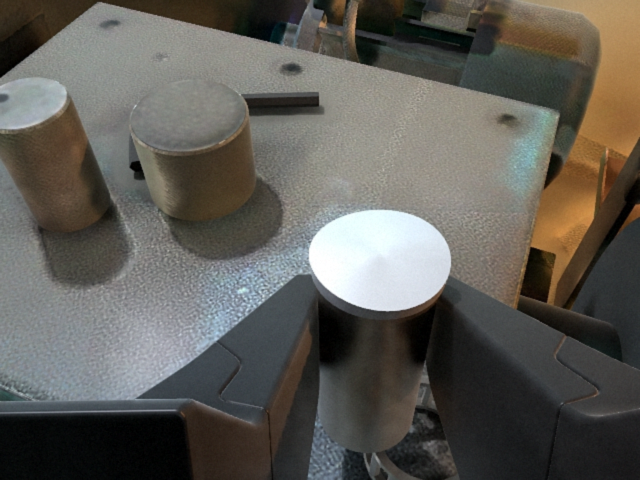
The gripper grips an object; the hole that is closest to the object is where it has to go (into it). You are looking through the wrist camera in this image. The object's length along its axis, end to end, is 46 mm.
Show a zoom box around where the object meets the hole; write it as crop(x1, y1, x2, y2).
crop(190, 90, 580, 480)
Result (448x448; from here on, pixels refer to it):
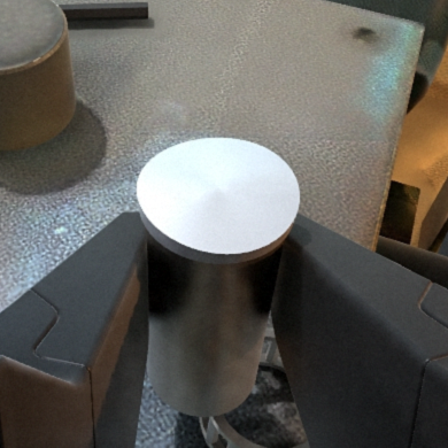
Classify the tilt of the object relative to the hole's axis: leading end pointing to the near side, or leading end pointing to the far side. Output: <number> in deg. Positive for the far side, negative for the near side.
-6.2
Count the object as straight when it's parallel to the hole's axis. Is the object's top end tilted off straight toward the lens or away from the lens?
Away from the lens, 6.2 degrees.
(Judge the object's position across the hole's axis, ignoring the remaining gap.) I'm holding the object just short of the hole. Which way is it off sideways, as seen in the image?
Left.
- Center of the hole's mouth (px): [272, 389]
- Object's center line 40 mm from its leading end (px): [214, 217]
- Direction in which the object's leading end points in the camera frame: [0.01, 0.72, 0.69]
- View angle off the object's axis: 30.0°
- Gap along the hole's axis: 1.1 mm
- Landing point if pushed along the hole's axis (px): [200, 368]
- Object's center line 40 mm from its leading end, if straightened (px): [221, 244]
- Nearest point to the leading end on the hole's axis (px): [273, 387]
